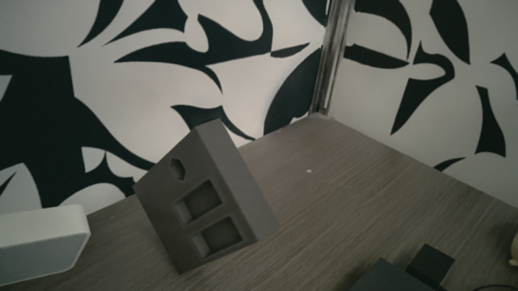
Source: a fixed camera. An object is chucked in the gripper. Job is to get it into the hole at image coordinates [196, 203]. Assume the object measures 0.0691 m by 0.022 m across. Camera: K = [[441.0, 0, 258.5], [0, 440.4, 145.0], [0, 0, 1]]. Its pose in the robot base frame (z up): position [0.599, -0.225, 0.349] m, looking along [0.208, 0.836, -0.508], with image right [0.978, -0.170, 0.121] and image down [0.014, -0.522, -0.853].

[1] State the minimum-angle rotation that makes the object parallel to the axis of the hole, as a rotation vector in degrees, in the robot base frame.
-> [6, -8, 12]

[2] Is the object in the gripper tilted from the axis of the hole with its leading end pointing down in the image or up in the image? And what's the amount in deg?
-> down, 16°

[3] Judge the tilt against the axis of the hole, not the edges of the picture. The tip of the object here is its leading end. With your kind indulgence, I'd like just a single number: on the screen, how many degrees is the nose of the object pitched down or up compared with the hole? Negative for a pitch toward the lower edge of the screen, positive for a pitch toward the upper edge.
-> -16°

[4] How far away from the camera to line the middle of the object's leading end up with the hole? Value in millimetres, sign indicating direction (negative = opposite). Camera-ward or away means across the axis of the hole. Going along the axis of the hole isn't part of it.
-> -1.3

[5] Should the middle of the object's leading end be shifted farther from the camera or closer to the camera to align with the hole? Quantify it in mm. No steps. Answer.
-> closer, 1.3 mm

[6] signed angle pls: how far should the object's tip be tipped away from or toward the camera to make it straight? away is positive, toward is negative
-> +2°

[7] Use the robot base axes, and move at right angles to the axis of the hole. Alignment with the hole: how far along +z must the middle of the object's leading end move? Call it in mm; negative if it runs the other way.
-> -10.7

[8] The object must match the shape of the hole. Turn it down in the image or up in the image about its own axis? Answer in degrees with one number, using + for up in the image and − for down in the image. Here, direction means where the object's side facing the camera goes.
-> -11

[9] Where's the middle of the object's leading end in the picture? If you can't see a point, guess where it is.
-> [78, 237]

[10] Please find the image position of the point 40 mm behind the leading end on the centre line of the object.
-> [16, 249]

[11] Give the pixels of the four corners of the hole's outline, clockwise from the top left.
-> [173, 203], [209, 178], [222, 203], [185, 225]

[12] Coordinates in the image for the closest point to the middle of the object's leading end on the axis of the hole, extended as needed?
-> [89, 258]

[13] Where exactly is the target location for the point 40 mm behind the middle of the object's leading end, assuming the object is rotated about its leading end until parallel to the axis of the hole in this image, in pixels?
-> [21, 265]
